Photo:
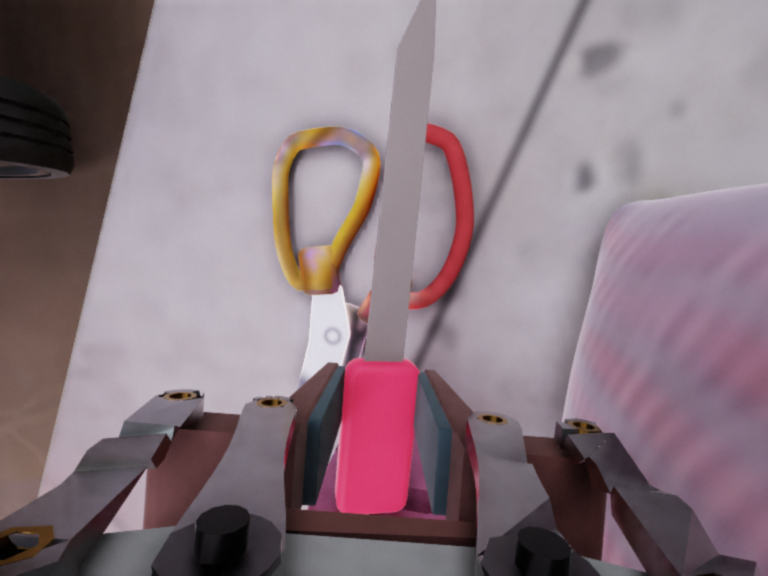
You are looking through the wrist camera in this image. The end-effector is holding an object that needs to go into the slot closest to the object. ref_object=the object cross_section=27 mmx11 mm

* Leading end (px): (369,506)
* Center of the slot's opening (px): (398,496)
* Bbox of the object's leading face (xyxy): [337, 496, 403, 518]
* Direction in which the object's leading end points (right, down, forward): [-0.09, 0.99, 0.14]
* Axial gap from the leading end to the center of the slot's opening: 1 mm
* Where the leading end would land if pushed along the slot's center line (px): (369,509)
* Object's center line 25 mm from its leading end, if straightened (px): (374,447)

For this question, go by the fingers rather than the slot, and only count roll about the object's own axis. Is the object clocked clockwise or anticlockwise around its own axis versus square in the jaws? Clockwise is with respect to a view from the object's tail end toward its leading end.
Anticlockwise

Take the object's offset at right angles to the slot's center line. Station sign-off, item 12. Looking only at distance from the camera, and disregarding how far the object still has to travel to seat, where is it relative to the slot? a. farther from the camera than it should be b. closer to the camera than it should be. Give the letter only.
b

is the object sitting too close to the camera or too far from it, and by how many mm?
too close to the camera, 9 mm

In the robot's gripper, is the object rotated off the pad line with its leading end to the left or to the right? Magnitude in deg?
0.9 deg left

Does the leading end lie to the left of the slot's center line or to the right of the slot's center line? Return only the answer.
Left

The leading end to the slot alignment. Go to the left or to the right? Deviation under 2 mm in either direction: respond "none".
Right

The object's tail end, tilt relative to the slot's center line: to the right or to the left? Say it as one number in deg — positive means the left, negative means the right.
-0.7

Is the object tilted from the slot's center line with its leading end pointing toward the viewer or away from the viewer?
Toward

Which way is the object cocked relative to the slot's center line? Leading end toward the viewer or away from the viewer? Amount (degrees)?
2.4 deg toward

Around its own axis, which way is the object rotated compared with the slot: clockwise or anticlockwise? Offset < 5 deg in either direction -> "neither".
Anticlockwise
